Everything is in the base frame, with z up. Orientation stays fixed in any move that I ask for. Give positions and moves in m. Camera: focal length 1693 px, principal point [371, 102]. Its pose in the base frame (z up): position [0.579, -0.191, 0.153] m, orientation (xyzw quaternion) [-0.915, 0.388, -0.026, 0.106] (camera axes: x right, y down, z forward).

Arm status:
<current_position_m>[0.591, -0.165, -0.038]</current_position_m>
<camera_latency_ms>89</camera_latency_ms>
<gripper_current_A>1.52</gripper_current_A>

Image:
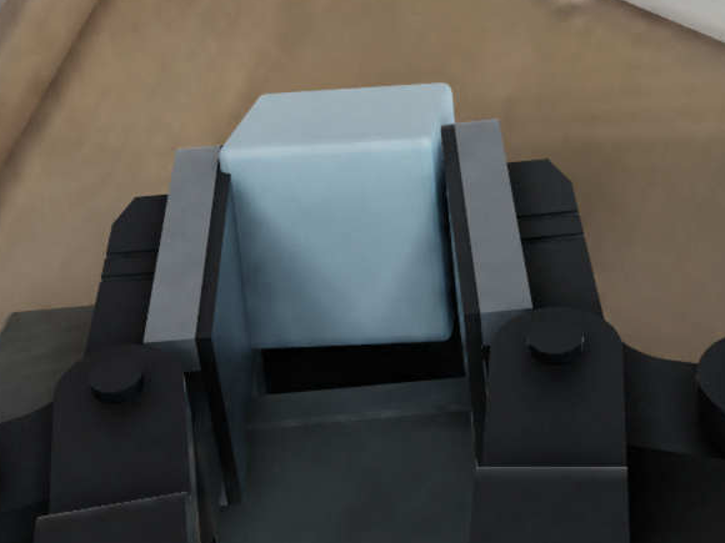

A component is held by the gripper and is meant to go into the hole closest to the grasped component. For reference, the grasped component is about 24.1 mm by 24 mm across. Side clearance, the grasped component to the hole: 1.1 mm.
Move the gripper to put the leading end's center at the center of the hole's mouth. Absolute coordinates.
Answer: [0.588, -0.168, -0.036]
